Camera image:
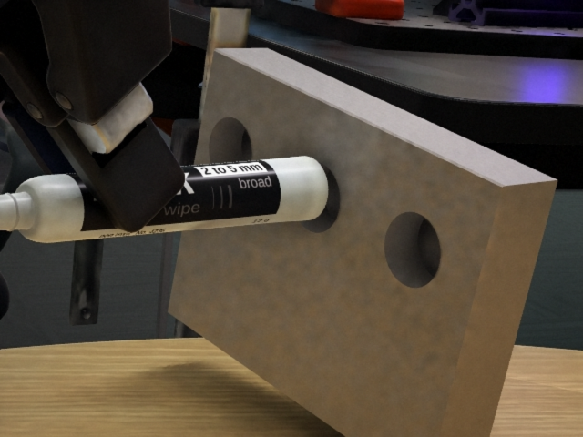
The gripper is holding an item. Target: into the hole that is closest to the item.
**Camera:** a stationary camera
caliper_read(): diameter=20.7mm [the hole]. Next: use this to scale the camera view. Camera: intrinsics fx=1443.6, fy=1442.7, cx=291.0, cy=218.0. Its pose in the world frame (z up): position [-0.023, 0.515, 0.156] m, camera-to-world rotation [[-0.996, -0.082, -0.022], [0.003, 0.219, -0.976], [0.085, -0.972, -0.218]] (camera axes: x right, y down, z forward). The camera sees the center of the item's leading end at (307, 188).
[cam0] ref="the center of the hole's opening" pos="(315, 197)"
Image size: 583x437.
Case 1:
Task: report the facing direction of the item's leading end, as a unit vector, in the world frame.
[-0.75, -0.66, -0.01]
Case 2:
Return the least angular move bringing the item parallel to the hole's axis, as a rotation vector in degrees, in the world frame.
[0, 0, 1]
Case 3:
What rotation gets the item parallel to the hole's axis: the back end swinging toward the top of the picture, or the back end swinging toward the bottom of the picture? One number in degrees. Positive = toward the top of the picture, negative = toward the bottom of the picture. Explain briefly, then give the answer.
Leading end at (307, 188)
50 mm back along its center line: (166, 199)
If it were straight, that would be at (168, 201)
The difference has a component of 2.4 px toward the top of the picture
At about 3.8 px/mm, that's 2.4 / 3.8 = 0.6 mm
Its back end leans asin(0.6 / 50) = 1° that way, so its leading end points toward the bottom of the picture
Final answer: -1
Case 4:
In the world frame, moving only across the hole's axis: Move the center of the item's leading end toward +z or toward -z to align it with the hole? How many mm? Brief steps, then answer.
Move toward the bottom of the picture ≈ 2.8 mm, along [-0.18, 0.20, -0.96]
Move away from the viewer ≈ 1.0 mm, along [0.64, -0.72, -0.27]
z: 2.8 × -0.96 + 1.0 × -0.27 = -3.0 mm
Final answer: -z, 3.0 mm
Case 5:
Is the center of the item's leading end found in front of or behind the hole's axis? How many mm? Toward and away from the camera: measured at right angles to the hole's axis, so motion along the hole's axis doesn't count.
In front, 1.0 mm
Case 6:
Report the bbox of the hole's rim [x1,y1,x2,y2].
[291, 161, 340, 232]
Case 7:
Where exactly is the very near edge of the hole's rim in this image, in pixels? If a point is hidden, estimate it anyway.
(339, 194)
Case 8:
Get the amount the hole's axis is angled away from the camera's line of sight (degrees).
47°
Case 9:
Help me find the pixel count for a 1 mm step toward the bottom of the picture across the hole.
3.5
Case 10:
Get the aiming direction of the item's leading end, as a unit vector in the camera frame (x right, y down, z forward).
[0.75, -0.07, 0.66]
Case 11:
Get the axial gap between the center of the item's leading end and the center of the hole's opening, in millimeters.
3.6 mm
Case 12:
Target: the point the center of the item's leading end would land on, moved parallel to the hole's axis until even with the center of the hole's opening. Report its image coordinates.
(316, 187)
